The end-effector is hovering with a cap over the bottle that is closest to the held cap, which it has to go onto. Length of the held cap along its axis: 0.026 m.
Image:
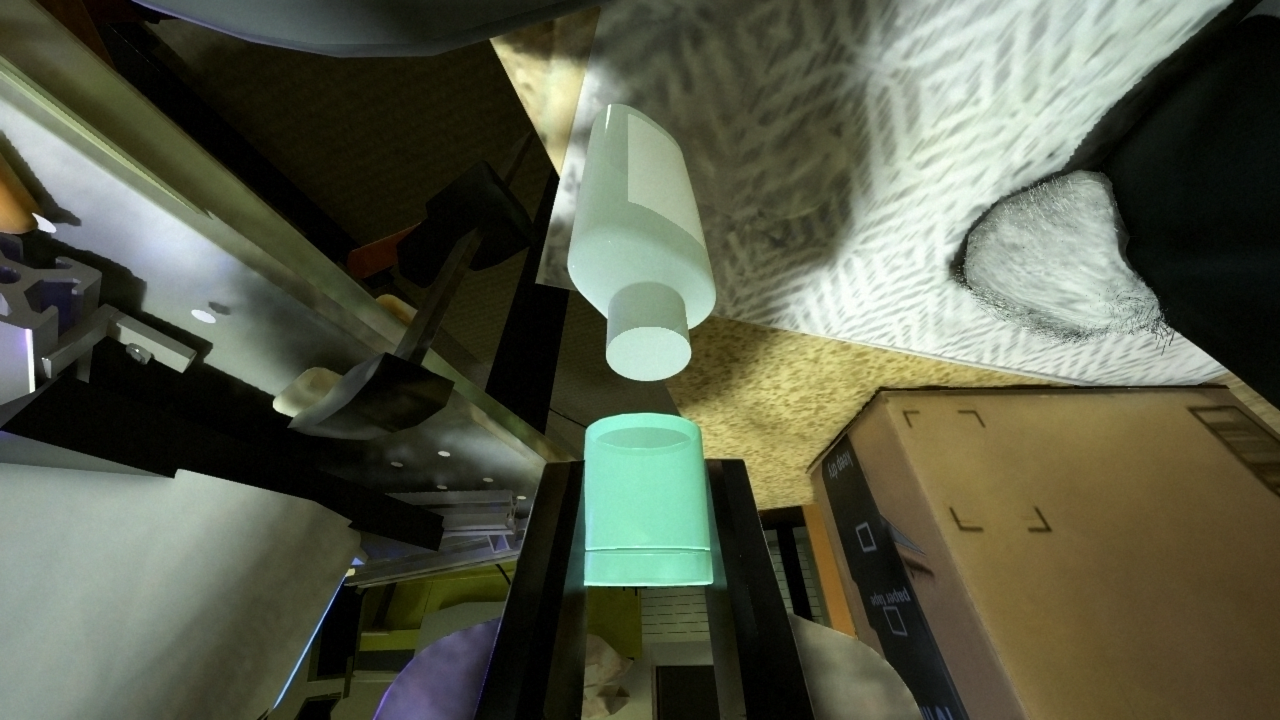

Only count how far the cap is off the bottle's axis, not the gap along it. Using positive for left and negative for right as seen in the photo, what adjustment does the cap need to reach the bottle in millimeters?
-2 mm
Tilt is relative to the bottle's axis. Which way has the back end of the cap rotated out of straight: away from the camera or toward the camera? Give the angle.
Away from the camera, 10°
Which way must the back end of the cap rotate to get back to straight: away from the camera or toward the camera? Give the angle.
Toward the camera, 10°
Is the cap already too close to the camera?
No
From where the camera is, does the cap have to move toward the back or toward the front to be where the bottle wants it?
front
